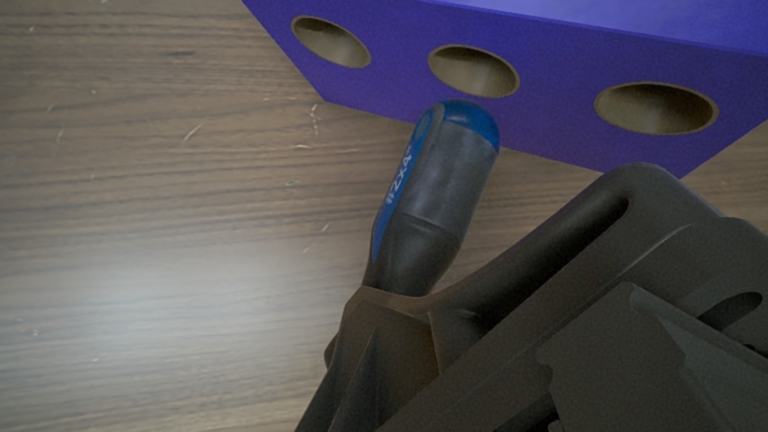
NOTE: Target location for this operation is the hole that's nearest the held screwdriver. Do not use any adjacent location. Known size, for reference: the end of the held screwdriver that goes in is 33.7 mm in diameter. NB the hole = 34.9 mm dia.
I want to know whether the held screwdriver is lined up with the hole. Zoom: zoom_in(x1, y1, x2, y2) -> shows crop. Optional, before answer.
zoom_in(290, 0, 720, 430)
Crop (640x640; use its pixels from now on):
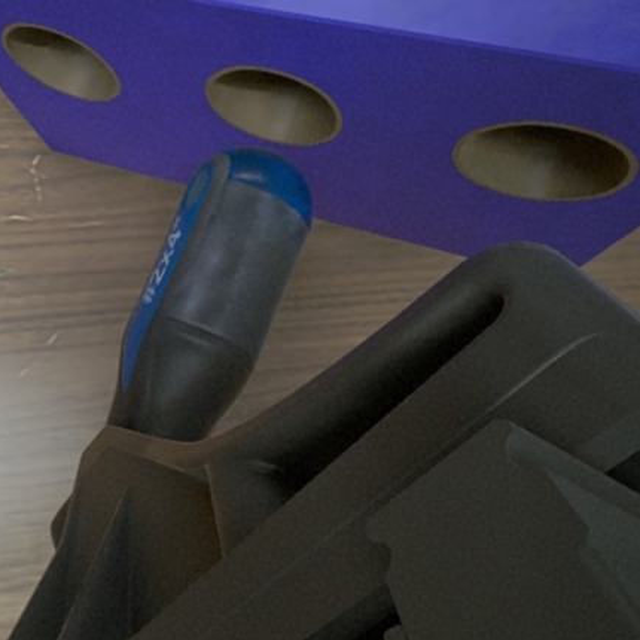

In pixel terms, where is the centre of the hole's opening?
(271, 109)

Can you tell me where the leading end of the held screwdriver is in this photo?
(268, 159)

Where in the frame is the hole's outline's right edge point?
(335, 129)

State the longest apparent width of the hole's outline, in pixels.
131 px

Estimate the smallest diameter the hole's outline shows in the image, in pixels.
64 px

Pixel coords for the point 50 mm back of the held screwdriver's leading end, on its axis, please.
(197, 331)

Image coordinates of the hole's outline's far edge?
(262, 137)

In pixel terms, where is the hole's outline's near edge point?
(283, 75)

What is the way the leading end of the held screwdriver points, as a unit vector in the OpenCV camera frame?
[0.39, -0.91, 0.16]

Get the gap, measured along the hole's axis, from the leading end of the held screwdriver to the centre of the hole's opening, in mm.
14 mm

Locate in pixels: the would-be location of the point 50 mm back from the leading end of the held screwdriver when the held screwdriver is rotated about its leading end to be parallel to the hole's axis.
(204, 335)

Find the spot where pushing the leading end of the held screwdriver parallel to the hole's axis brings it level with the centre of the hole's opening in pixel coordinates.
(285, 112)

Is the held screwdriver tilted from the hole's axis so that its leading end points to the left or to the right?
right

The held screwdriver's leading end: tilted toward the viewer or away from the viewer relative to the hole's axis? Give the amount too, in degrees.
away, 3.2 deg

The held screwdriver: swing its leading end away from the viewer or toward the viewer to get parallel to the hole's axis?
toward

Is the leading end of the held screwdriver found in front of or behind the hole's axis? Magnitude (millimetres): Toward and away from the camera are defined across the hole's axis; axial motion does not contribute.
in front, 1 mm

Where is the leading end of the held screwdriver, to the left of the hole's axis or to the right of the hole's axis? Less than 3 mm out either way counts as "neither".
right

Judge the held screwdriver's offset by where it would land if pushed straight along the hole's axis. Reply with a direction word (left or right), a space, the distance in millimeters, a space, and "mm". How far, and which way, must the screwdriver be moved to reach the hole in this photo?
left 4 mm

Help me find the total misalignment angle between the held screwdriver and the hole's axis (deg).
4.0 deg
